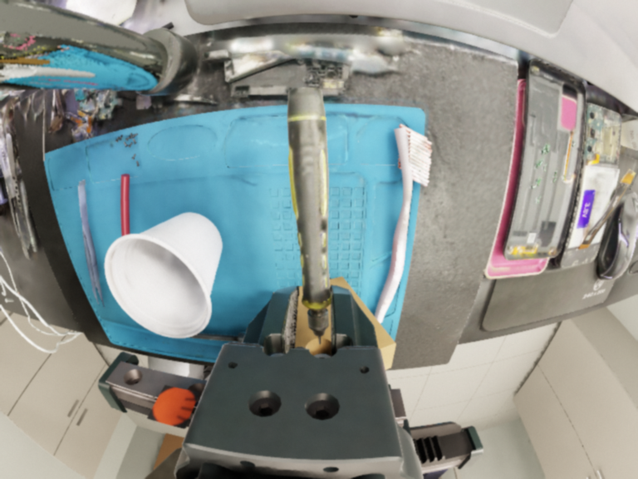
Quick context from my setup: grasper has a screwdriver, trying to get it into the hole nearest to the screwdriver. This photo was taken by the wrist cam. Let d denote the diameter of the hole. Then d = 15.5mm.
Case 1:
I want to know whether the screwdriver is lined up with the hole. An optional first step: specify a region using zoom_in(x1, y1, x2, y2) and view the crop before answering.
zoom_in(280, 270, 380, 370)
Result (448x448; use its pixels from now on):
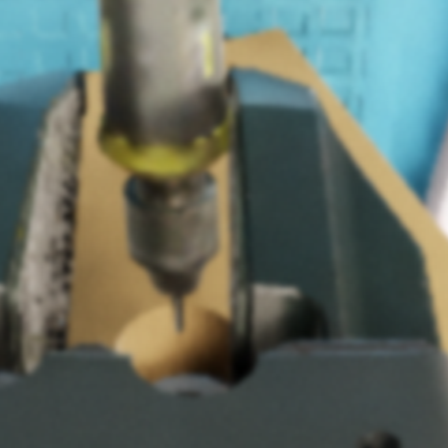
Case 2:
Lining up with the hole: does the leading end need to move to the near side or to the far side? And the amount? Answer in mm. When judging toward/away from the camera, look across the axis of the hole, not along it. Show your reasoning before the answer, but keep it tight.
Leading end at [179, 331], hole at [179, 349]
Gap along the axis ≈ 3.6 mm
Pushed straight in, it lands at [180, 350]
Its miss has a component of 1.0 px to the near side
Scale that way ≈ 6.05 px/mm
Offset = 1.0 / 6.05 = 0.2 mm
Final answer: Far side, 0.2 mm
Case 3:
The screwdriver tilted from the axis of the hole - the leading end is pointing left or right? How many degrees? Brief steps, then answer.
Leading end at [179, 331]
30 mm back along its center line: [165, 117]
If it were straight, that would be at [167, 139]
The difference has a component of 0.6 px left
At about 9.45 px/mm, that's 0.6 / 9.45 = 0.1 mm
Its back end leans asin(0.1 / 30) = 0° that way
Final answer: 0°
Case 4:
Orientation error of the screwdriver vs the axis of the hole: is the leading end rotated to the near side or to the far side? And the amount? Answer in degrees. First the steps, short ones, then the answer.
If it were straight, the screwdriver would be seen about 42° from end-on
It's seen about 50° from end-on
Its back end leans 50 - 42 = 8° to the far side, so its leading end points to the near side
Final answer: Near side, 8°
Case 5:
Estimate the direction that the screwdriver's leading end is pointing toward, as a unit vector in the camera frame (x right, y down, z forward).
[0.05, 0.95, 0.31]
